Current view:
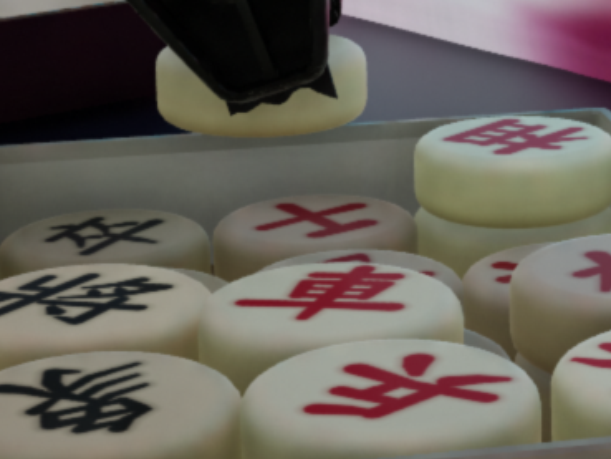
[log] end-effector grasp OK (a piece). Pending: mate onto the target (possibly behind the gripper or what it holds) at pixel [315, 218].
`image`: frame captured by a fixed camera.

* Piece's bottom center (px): (262, 116)
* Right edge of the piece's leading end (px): (366, 113)
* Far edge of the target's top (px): (313, 191)
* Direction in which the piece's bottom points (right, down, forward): [0.00, 0.97, 0.25]
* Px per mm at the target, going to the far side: 2.2
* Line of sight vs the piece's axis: 76.9°
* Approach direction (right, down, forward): [0.02, 0.97, 0.25]
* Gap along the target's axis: 13.6 mm
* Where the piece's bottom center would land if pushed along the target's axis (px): (267, 218)
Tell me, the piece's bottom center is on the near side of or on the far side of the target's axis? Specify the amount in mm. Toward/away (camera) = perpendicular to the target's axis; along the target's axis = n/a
1.0 mm to the far side
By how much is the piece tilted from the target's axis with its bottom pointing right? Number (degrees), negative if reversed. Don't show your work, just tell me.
-1.0
